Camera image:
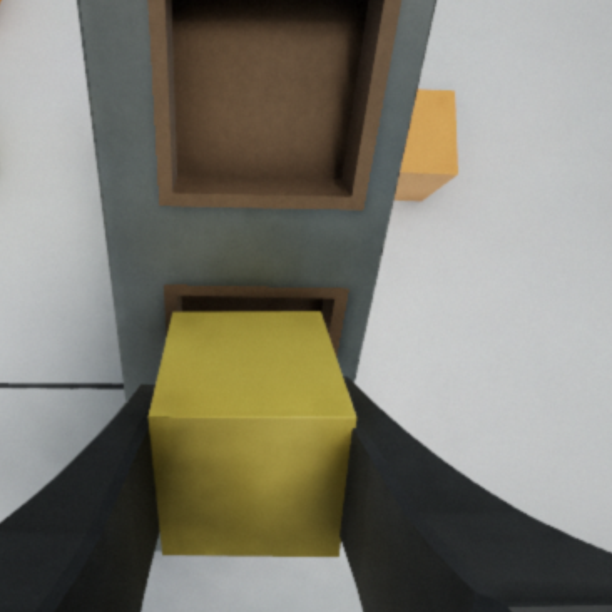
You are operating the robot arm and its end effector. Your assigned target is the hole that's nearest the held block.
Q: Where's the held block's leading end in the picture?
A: [246, 372]

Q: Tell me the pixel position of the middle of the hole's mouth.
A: [251, 357]

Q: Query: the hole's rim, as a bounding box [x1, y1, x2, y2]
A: [176, 295, 334, 410]

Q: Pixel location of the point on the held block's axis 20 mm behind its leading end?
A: [248, 423]

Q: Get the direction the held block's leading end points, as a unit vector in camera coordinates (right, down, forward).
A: [0.02, -0.40, 0.92]

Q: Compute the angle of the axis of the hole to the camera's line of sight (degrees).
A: 42 degrees

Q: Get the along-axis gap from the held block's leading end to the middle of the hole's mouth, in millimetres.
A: 8.5 mm

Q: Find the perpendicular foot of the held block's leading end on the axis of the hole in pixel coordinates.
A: [253, 377]

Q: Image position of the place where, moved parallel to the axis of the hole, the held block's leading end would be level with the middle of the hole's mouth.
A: [245, 352]

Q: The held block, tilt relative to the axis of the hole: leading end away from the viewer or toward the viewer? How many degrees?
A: away, 6 degrees

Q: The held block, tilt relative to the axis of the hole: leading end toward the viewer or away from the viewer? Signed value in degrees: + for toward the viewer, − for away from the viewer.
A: -6

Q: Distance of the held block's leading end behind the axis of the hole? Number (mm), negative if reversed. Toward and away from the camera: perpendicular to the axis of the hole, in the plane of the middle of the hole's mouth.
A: -2.2

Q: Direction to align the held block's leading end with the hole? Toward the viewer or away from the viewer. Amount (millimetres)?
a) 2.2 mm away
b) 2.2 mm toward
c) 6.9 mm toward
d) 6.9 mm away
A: a

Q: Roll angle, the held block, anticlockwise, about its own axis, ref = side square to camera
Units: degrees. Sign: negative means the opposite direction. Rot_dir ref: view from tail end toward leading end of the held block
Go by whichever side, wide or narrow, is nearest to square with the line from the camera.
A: -2

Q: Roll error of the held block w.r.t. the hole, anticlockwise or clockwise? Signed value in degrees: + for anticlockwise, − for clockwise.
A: +2

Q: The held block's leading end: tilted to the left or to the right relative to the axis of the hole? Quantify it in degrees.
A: 0 degrees
